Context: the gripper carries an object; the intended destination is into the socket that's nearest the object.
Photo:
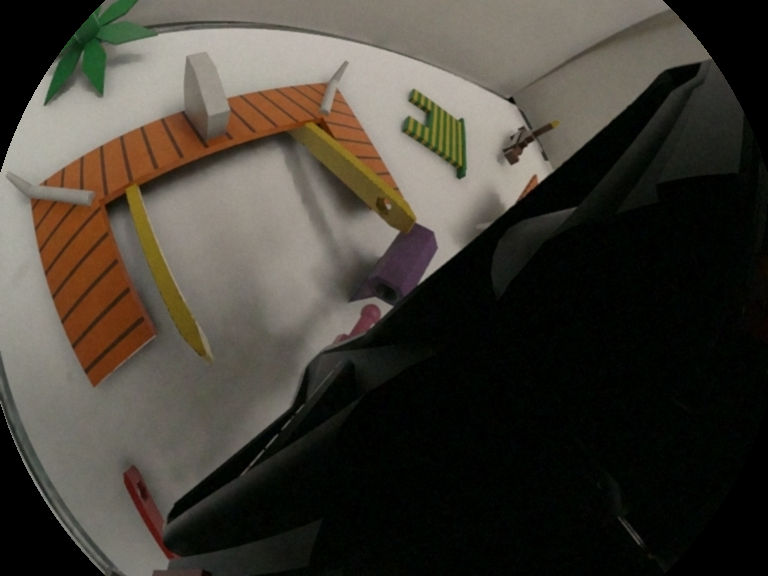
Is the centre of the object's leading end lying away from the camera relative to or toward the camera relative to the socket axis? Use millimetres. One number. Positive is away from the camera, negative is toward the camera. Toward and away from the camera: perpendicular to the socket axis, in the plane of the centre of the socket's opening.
6.8
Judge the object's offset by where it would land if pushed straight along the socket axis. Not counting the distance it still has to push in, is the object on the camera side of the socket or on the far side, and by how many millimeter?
On the far side, 6.8 mm.
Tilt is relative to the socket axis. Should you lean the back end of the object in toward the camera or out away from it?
away
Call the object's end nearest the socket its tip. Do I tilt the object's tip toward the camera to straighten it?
Yes.
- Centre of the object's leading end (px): (375, 306)
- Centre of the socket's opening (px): (385, 292)
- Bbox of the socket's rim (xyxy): [374, 283, 397, 300]
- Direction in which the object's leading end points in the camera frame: [0.44, -0.68, 0.59]
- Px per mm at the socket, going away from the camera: 1.1
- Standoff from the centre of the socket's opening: 5.1 mm
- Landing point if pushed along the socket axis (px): (381, 297)
